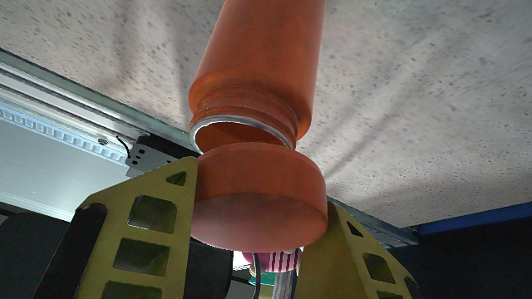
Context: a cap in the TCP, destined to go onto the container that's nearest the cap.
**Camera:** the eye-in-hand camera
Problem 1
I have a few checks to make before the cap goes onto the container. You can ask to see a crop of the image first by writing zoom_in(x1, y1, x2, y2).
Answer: zoom_in(110, 0, 360, 250)
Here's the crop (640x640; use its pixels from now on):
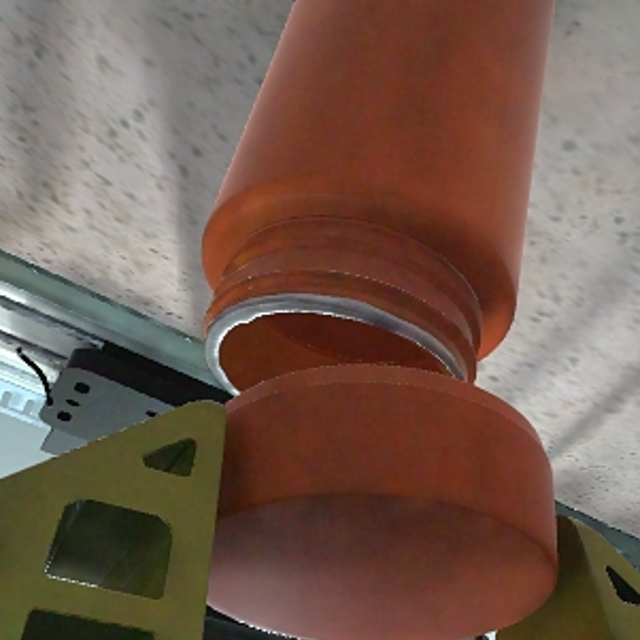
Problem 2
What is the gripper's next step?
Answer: Swing the cap's rear end 8 degrees left and 7 degrees farther from the camera, pivoting on its leading end. Move the cap 9 mm left. Then slide it straight on.
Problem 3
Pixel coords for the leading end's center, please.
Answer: (373, 467)
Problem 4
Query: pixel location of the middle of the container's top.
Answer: (334, 383)
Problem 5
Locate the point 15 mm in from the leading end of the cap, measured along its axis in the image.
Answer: (369, 562)
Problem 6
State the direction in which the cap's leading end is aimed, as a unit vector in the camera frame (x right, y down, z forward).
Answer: [0.03, -0.80, 0.60]
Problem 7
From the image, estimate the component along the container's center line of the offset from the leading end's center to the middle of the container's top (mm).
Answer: 12 mm
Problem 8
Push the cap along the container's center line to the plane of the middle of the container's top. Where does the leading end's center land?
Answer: (389, 396)
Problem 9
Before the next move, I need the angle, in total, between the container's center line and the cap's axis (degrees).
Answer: 10 degrees
